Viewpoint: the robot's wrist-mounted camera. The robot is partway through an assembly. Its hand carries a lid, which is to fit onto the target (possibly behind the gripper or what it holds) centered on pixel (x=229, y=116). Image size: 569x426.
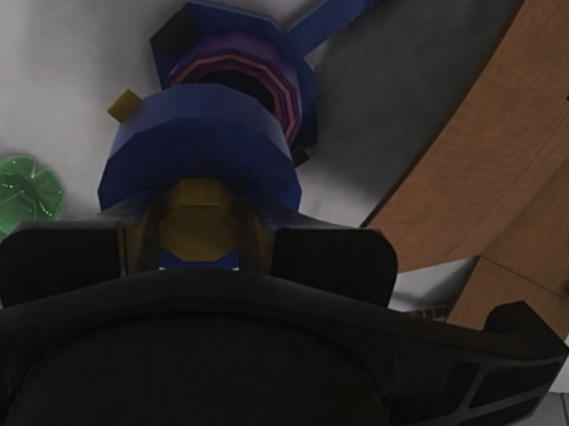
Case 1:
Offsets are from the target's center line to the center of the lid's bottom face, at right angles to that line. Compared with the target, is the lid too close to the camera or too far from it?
Too far
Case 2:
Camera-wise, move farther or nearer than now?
Nearer
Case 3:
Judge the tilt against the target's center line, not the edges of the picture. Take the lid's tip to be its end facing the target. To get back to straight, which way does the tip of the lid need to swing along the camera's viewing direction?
Toward the camera
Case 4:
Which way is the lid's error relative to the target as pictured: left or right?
Left
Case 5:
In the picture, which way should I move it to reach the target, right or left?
right
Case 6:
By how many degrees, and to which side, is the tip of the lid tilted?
11° to the left
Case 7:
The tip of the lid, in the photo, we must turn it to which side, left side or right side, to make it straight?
right
